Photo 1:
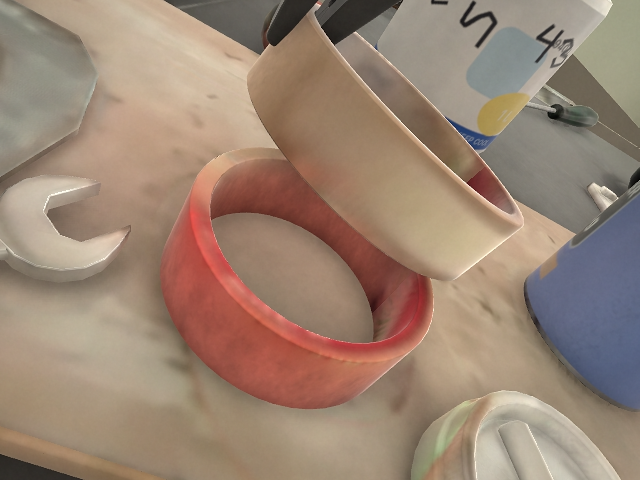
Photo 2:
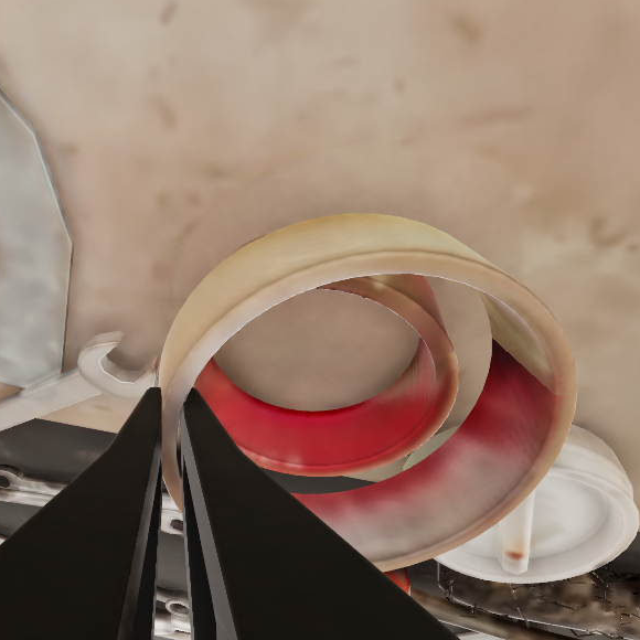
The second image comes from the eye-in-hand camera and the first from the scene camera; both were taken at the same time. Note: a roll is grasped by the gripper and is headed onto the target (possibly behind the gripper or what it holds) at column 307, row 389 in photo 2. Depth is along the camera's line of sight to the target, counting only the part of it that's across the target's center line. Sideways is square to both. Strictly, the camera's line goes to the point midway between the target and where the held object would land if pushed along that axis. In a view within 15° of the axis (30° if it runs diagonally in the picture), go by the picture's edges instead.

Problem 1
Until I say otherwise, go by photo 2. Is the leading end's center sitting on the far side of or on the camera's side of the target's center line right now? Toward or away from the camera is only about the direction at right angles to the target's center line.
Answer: camera's side
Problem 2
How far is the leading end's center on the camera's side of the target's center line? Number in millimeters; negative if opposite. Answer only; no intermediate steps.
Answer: 17.2
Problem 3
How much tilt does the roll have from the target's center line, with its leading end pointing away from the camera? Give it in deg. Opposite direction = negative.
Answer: 6
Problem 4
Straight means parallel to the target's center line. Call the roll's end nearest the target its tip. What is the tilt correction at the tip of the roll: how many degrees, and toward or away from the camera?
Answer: 6° toward the camera
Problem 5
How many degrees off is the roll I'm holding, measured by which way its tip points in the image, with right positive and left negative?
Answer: -13°
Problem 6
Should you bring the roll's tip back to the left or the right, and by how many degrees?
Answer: The right, 13°
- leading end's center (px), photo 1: (361,168)
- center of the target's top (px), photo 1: (323,239)
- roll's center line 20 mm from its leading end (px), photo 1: (410,118)
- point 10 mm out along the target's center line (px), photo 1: (341,215)
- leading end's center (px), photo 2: (330,381)
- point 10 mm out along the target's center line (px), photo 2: (307,413)
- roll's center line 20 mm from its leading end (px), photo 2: (355,434)
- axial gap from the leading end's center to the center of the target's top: 16.2 mm
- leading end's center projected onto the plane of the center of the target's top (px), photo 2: (328,341)
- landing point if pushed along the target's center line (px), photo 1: (334,205)
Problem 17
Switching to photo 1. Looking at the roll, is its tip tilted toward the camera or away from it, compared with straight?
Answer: toward
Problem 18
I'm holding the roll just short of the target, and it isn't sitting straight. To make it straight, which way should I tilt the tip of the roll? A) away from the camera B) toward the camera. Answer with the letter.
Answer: A
